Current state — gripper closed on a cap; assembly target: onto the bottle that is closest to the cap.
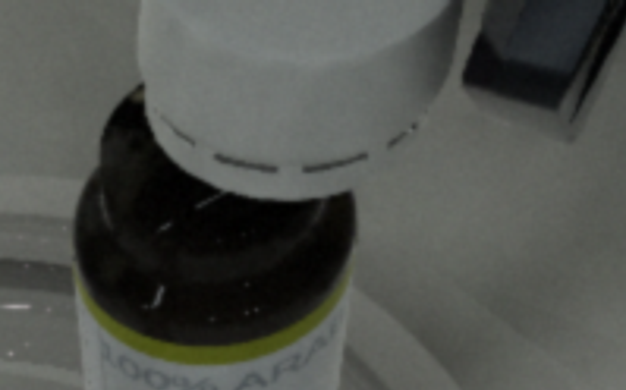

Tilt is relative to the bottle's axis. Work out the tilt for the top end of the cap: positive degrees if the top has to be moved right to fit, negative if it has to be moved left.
-3.1°

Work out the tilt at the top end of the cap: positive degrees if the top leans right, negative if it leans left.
+3.1°

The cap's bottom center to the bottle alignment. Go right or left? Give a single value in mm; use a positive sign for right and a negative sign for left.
-5.3

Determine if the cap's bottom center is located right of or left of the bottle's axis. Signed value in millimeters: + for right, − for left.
5.3

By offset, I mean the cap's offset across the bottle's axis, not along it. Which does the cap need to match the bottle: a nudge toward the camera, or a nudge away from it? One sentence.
It needs a nudge away from the camera.

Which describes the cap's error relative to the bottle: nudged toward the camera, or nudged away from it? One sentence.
It's nudged toward the camera.

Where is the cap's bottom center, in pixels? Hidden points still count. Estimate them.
(285,96)

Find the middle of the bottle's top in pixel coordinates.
(213,144)

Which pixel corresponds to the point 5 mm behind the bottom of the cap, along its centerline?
(292,44)

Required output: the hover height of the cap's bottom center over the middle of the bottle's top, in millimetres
8.9 mm

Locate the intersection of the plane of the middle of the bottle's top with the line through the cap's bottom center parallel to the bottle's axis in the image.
(279,176)
